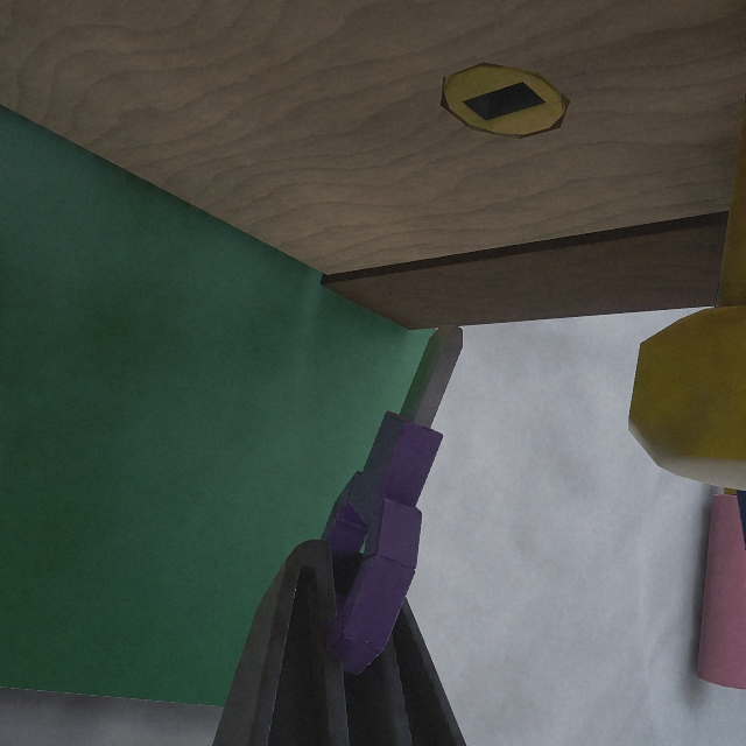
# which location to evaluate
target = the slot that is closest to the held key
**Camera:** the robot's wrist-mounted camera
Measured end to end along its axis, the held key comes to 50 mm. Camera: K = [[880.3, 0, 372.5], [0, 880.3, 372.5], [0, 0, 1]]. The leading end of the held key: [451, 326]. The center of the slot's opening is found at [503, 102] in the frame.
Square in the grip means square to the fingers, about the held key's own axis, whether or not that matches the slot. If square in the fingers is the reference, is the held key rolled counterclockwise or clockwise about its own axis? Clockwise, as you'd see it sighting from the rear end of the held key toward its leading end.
Counterclockwise

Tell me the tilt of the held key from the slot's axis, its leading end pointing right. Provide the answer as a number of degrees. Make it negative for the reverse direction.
9

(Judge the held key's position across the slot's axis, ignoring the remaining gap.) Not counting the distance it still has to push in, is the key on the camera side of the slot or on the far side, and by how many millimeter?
On the far side, 4.8 mm.

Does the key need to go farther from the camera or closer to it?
Closer to the camera, by 4.8 mm.

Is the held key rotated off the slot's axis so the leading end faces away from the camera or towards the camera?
Towards

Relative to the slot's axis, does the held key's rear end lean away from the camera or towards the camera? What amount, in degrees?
Away, 11°

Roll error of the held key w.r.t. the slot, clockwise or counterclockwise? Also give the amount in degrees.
Counterclockwise, 30°

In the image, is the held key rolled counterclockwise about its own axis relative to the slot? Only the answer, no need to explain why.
Yes
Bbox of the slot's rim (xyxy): [468, 85, 541, 117]
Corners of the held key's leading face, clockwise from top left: [437, 323], [452, 323], [467, 329], [451, 328]
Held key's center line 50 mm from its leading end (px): [327, 640]
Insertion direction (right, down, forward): [0.23, -0.95, 0.22]
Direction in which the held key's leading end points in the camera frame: [0.37, -0.93, 0.01]
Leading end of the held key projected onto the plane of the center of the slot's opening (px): [498, 118]
